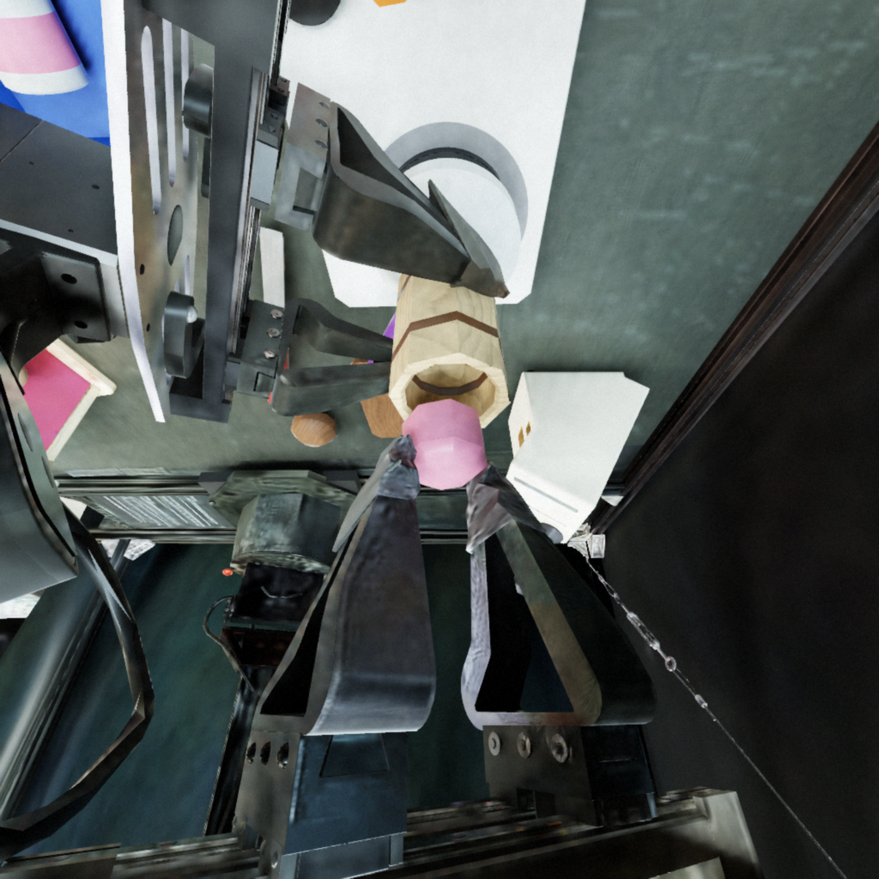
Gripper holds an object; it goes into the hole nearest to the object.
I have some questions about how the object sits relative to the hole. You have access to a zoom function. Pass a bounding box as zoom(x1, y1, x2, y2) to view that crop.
zoom(360, 360, 550, 550)
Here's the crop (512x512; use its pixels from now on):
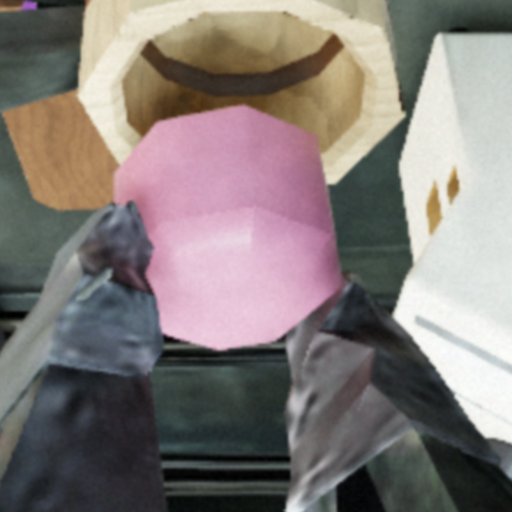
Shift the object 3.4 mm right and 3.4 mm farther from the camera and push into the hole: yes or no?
No. That move goes the wrong way. Swing the object's back end 3° left and 3° farther from the camera, pivoting on its leading end. Shift the object 3.4 mm right and 3.4 mm closer to the camera. Then push it straight in.
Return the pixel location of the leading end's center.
[221, 155]
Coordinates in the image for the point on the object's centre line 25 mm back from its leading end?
[233, 309]
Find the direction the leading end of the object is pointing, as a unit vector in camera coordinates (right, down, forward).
[-0.06, -0.79, 0.62]
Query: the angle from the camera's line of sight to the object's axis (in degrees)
49°
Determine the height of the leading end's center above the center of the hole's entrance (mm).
5.9 mm
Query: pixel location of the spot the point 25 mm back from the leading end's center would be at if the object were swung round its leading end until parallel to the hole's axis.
[221, 314]
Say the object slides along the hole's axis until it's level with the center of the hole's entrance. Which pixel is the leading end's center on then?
[220, 122]
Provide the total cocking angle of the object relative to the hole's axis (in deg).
4°
